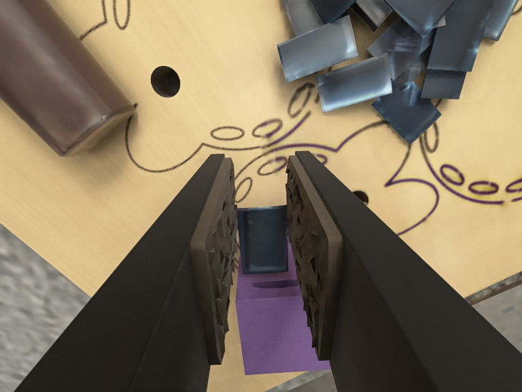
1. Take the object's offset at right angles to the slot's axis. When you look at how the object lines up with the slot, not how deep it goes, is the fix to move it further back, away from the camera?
No

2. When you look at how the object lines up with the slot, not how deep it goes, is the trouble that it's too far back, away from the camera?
Yes

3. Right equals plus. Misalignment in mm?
-4.4 mm

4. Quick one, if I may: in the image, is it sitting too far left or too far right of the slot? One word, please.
left
